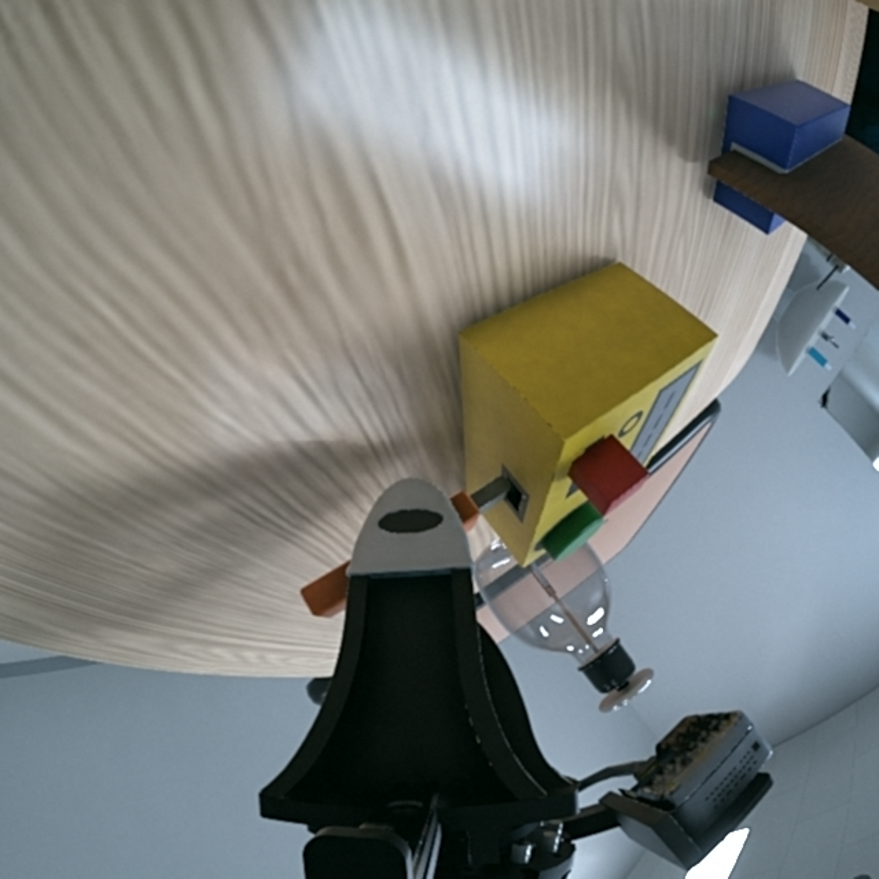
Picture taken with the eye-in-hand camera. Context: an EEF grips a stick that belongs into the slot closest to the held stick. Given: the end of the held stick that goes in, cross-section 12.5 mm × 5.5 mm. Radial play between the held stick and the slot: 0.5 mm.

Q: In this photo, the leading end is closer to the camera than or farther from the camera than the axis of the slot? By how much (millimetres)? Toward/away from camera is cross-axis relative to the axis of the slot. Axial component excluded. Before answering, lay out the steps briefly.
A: Leading end at (504, 485), slot at (513, 495)
Gap along the axis ≈ 3.3 mm
Pushed straight in, it lands at (512, 480)
Its miss has a component of 7.8 px closer to the camera
Scale that way ≈ 0.95 px/mm
Offset = 7.8 / 0.95 = 8.2 mm
Answer: 8.2 mm closer

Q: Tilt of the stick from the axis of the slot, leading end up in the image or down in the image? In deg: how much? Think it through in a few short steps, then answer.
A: Leading end at (504, 485)
50 mm back along its center line: (373, 569)
If it were straight, that would be at (371, 566)
The difference has a component of 4.2 px down in the image
At about 3.25 px/mm, that's 4.2 / 3.25 = 1.3 mm
Its back end leans asin(1.3 / 50) = 1° that way, so its leading end points up in the image
Answer: 1 degree up

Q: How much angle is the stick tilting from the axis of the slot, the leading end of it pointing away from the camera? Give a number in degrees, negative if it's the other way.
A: 1

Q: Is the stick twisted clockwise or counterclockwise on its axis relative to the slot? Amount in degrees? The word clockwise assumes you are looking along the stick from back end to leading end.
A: 11 degrees clockwise

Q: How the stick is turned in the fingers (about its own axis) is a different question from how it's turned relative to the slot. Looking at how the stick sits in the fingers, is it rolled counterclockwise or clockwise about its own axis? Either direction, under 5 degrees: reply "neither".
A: Clockwise

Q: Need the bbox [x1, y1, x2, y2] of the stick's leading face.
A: [496, 472, 513, 497]

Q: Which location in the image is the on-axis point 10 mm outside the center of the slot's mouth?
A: (489, 510)

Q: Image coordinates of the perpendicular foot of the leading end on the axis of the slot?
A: (505, 500)

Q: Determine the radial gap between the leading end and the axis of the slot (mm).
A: 9.2
